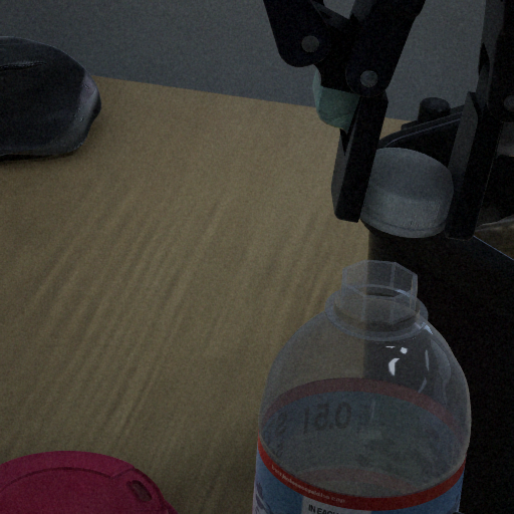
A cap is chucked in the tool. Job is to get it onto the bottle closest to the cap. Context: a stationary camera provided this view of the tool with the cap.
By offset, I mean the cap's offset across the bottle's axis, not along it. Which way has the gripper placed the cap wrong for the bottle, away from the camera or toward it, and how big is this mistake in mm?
Toward the camera, 5 mm.
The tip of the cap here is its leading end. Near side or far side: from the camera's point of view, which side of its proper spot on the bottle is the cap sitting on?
Near side
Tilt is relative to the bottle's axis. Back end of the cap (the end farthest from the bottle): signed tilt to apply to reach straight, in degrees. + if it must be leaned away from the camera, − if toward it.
4°
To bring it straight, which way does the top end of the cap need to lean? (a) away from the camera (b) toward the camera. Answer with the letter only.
a
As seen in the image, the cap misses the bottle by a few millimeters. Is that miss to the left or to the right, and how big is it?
To the right, 3 mm
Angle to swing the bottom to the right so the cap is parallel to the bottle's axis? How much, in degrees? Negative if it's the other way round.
+8
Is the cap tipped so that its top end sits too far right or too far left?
right
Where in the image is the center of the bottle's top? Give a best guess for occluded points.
(379, 279)
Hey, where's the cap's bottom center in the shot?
(398, 208)
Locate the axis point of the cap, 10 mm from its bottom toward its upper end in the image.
(407, 179)
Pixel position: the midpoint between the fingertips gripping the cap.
(399, 217)
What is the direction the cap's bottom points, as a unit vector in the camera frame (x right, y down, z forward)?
[-0.20, 0.81, 0.55]
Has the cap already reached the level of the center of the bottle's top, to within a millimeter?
no
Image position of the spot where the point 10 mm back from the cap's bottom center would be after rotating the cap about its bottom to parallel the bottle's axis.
(402, 177)
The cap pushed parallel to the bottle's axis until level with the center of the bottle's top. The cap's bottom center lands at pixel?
(389, 288)
